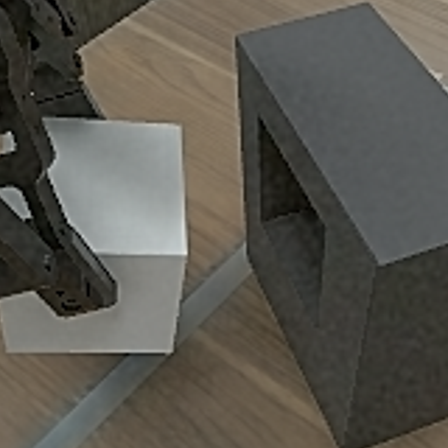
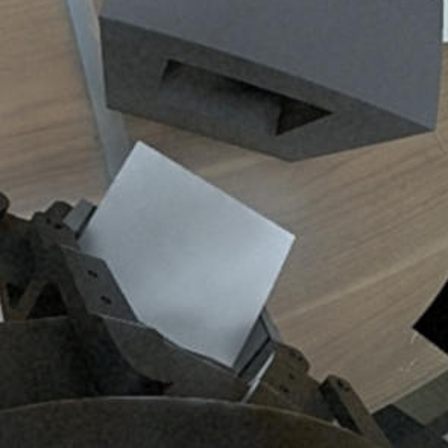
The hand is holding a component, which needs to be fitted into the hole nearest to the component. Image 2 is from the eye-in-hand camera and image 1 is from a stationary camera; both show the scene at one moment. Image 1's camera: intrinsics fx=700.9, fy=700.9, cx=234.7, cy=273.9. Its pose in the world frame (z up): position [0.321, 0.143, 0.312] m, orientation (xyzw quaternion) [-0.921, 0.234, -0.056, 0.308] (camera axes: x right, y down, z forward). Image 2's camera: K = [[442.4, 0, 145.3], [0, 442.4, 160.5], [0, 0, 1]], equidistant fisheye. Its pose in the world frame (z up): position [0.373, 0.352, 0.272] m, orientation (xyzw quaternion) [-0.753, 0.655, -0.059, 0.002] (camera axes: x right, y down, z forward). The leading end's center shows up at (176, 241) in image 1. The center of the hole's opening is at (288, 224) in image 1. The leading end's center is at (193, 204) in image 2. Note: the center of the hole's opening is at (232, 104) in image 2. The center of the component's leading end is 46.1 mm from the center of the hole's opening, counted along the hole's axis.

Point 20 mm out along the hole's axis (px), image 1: (242, 238)
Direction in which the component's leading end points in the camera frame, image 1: [0.99, 0.03, 0.17]
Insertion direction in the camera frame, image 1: [0.94, -0.30, 0.17]
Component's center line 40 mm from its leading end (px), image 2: (146, 290)
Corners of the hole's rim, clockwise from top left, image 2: (168, 58), (335, 112), (275, 136), (152, 99)
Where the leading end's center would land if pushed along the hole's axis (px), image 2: (220, 98)
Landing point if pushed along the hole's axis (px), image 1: (282, 209)
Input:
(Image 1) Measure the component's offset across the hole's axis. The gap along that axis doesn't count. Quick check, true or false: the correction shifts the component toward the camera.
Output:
True
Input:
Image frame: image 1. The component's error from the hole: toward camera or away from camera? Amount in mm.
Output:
Away from camera, 1.5 mm.
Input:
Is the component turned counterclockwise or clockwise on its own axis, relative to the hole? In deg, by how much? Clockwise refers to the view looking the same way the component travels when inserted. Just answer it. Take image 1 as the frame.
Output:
Clockwise, 3°
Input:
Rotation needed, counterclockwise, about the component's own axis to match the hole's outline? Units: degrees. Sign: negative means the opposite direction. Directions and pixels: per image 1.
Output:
3
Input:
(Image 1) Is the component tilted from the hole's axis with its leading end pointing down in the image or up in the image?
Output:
Down
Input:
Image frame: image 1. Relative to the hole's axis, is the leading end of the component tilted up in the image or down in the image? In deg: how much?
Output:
Down, 19°
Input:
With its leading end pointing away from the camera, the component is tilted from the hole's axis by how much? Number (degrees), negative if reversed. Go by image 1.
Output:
-1
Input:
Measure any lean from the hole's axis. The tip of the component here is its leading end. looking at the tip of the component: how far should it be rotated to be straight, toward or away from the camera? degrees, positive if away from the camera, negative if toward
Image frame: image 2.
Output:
-14°
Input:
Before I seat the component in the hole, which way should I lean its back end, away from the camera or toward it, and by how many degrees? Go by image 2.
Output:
Away from the camera, by 14 degrees.
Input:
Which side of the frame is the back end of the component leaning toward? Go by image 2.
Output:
Left
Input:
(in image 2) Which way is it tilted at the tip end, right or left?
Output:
right
